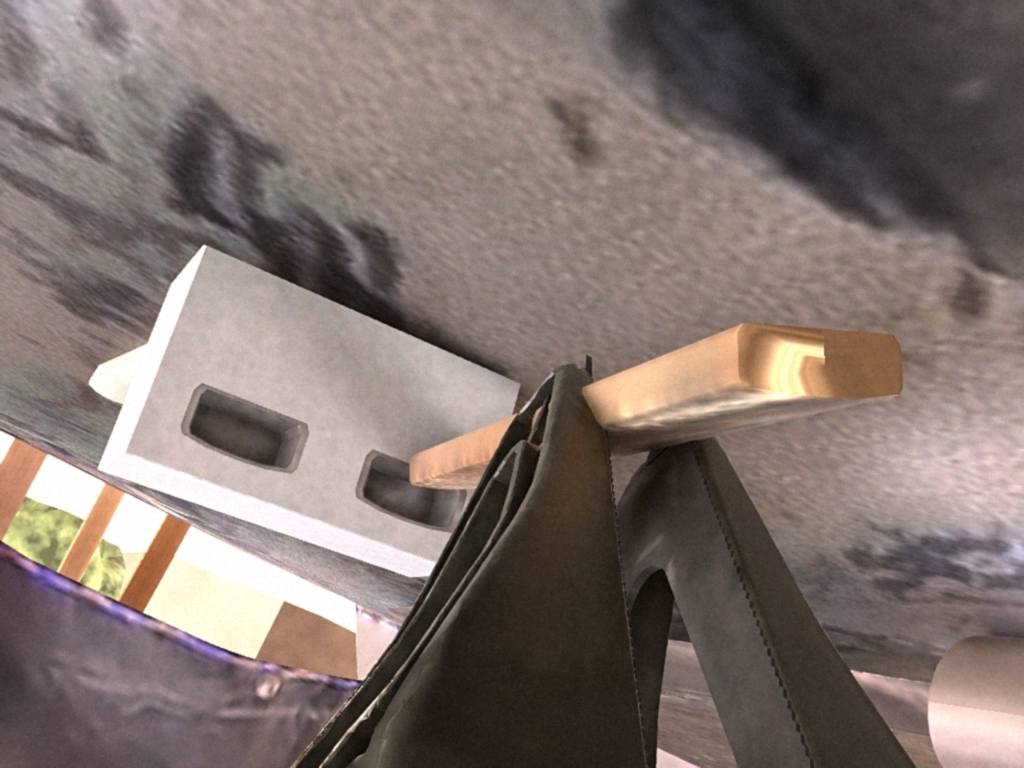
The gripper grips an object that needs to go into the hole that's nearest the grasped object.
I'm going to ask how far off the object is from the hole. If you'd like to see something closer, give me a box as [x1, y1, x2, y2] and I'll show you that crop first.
[310, 380, 570, 640]
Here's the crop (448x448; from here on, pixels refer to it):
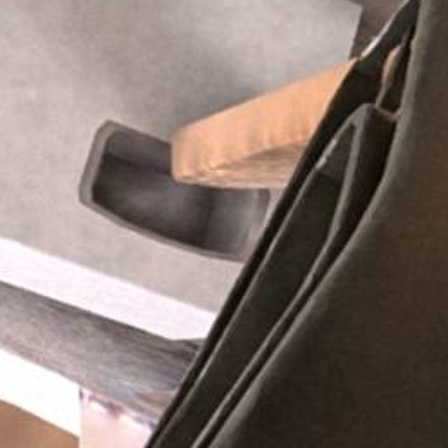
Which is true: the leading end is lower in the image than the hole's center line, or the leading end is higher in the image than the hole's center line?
Higher
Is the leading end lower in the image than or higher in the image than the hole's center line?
Higher
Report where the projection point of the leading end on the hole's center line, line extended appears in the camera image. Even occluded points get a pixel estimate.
[181, 195]
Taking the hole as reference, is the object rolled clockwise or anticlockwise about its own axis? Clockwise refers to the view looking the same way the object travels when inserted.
Anticlockwise
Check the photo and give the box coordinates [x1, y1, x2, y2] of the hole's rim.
[90, 133, 259, 253]
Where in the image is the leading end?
[240, 159]
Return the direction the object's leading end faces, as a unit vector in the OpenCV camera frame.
[-0.34, 0.16, 0.93]
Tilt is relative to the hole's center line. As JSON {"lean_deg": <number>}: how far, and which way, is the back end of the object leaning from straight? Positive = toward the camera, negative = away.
{"lean_deg": 9}
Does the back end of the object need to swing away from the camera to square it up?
Yes
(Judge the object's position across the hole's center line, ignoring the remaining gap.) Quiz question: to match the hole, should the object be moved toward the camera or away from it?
Toward it
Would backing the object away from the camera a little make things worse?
Yes
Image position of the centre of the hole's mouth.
[175, 196]
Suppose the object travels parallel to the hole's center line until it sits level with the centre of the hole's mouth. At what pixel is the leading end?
[234, 161]
